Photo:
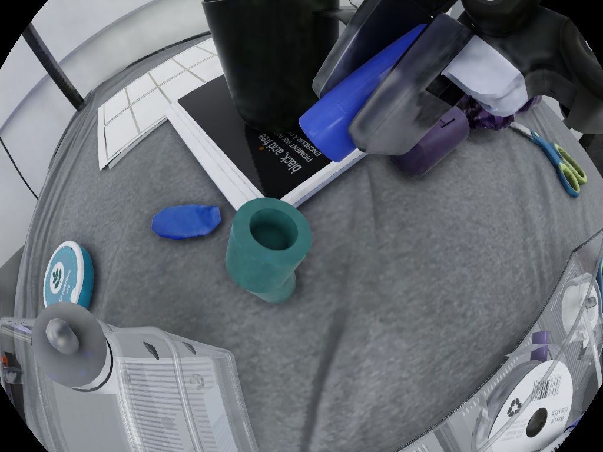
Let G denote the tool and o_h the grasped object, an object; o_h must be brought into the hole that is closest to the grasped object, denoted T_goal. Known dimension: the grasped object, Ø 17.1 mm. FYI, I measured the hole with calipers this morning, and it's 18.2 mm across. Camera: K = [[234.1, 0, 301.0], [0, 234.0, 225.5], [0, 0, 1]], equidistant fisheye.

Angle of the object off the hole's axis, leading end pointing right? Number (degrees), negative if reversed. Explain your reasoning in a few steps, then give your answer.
Leading end at (319, 140)
10 mm back along its center line: (345, 117)
If it were straight, that would be at (334, 111)
The difference has a component of 13.1 px right
At about 3.73 px/mm, that's 13.1 / 3.73 = 3.5 mm
Its rear end leans asin(3.5 / 10) = 20° that way, so its leading end points left
Answer: -20
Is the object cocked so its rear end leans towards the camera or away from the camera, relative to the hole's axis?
away
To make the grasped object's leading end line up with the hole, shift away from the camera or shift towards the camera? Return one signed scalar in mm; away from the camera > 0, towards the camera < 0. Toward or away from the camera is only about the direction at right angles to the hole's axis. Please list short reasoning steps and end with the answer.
Leading end at (319, 140), hole at (274, 228)
Gap along the axis ≈ 34.3 mm
Pushed straight in, it lands at (282, 213)
Its miss has a component of 16.9 px away from the camera
Scale that way ≈ 2.05 px/mm
Offset = 16.9 / 2.05 = 8.2 mm
Answer: -8.2
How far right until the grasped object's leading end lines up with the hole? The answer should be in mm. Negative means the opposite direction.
-0.3
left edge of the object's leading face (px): (298, 118)
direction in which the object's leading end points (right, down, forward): [-0.70, 0.51, 0.50]
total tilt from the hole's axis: 24 degrees
